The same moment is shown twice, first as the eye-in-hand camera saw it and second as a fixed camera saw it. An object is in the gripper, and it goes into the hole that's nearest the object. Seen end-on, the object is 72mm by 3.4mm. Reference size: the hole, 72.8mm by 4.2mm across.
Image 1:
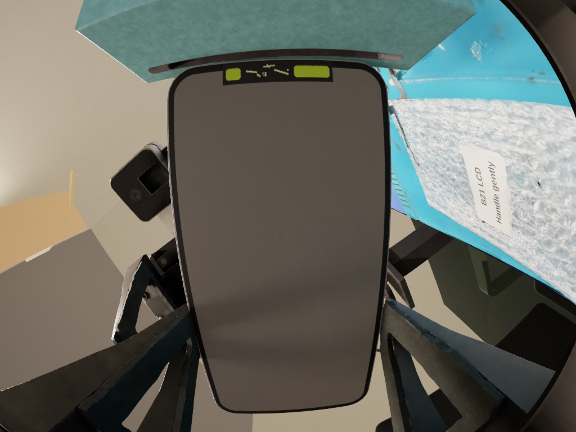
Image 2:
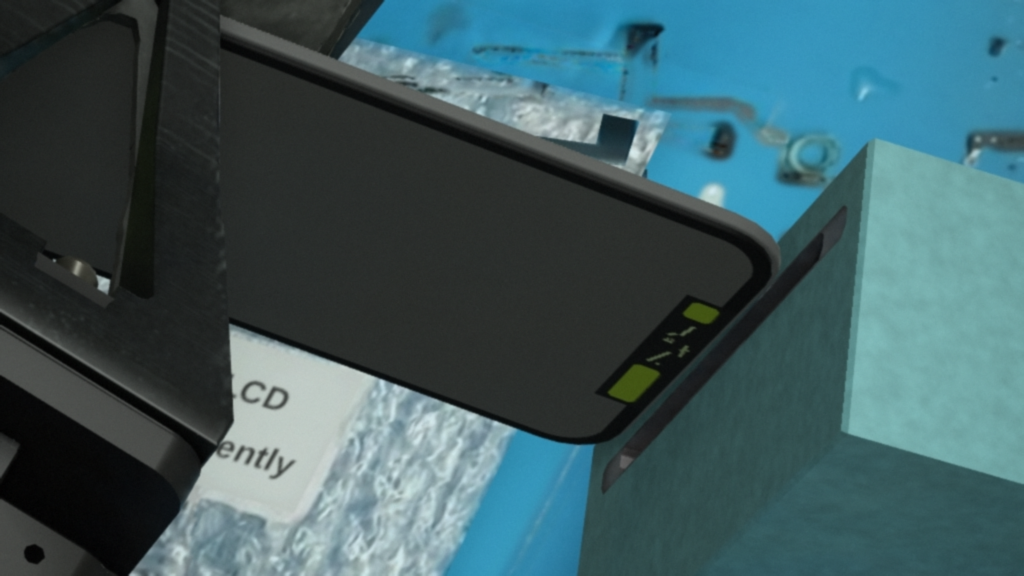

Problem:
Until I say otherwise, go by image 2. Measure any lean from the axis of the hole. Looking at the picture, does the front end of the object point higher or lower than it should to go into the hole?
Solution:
lower
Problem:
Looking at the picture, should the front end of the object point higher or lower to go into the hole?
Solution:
higher
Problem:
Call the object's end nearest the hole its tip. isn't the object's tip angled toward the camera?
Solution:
yes
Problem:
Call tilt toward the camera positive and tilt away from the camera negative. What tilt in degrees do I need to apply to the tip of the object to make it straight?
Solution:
-2°
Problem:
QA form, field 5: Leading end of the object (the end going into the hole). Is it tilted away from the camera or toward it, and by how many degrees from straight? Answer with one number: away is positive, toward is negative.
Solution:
-2°
